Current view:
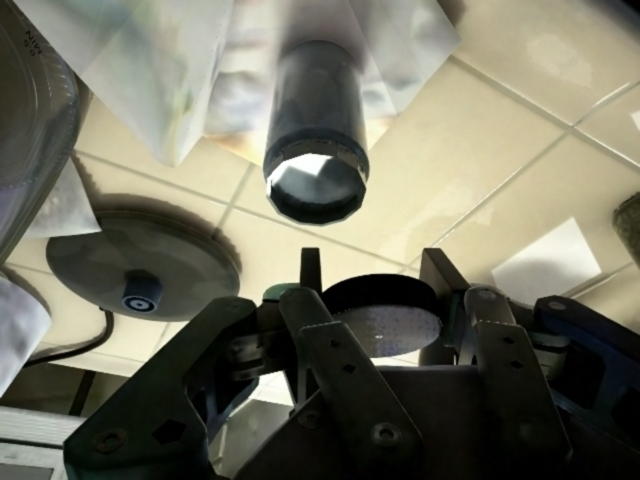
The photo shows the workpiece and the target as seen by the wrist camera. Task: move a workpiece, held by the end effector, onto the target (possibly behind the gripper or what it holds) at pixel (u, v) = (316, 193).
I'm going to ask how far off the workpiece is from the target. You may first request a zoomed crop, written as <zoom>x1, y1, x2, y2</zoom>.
<zoom>200, 110, 510, 420</zoom>
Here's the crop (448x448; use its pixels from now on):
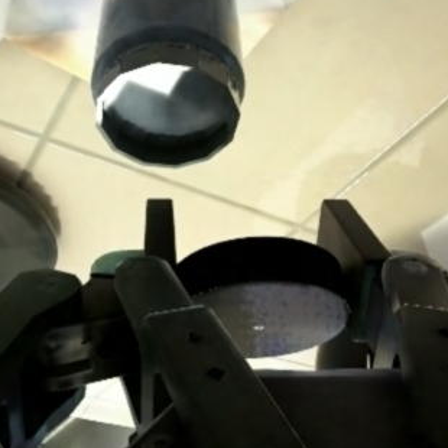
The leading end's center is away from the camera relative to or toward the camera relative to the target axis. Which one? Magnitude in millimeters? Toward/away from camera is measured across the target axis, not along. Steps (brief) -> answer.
Leading end at (253, 281), target at (167, 120)
Gap along the axis ≈ 35.0 mm
Pushed straight on, it lands at (244, 177)
Its miss has a component of 60.1 px away from the camera
Scale that way ≈ 2.46 px/mm
Offset = 60.1 / 2.46 = 24.4 mm
Final answer: 24.4 mm away
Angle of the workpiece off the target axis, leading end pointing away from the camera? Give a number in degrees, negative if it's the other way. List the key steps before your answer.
Leading end at (253, 281)
10 mm back along its center line: (257, 317)
If it were straight, that would be at (256, 316)
The difference has a component of 0.9 px away from the camera
At about 1.92 px/mm, that's 0.9 / 1.92 = 0.5 mm
Its rear end leans asin(0.5 / 10) = 3° that way, so its leading end points toward the camera
Final answer: -3
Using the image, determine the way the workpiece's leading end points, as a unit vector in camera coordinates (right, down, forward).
[-0.01, -0.80, 0.60]
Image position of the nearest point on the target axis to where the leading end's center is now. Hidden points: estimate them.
(165, 228)
